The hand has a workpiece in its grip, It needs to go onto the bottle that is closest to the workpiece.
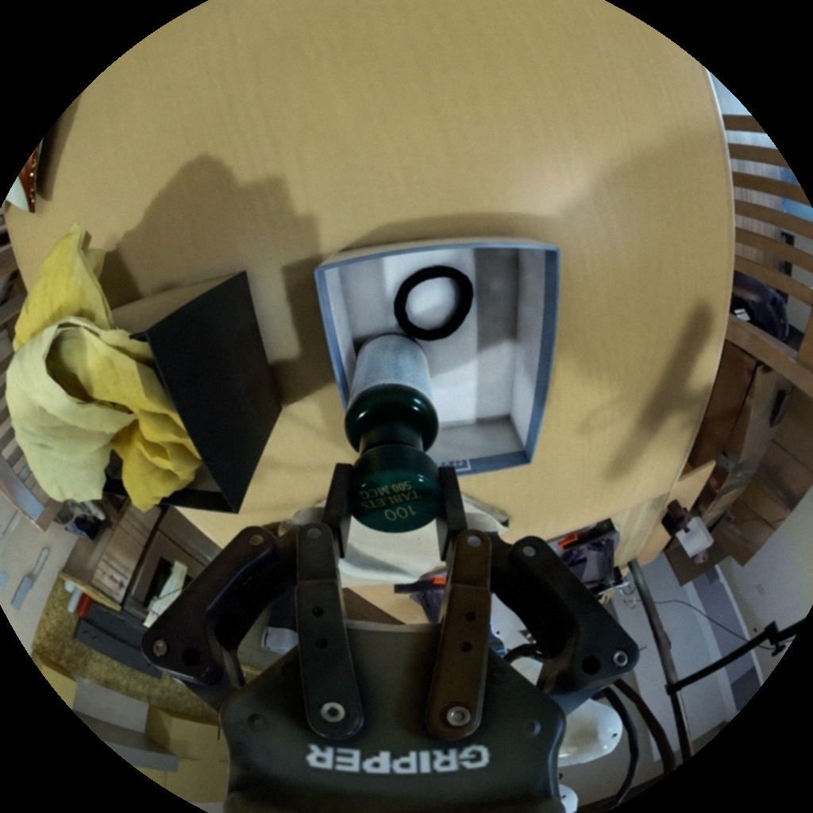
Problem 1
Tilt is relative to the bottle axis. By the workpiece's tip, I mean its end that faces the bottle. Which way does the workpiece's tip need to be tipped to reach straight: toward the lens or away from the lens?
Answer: Toward the lens, by 4°.
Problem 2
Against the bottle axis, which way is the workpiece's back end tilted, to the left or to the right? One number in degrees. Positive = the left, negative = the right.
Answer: 0
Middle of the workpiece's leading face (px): (394, 477)
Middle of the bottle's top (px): (391, 464)
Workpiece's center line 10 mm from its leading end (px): (394, 493)
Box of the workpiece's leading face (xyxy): [351, 443, 438, 505]
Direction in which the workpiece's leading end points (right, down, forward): [-0.03, -0.53, 0.85]
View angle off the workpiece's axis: 45°
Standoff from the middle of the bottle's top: 8.2 mm
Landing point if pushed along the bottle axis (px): (394, 464)
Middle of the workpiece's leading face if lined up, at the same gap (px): (391, 478)
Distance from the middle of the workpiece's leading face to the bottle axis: 1.7 mm
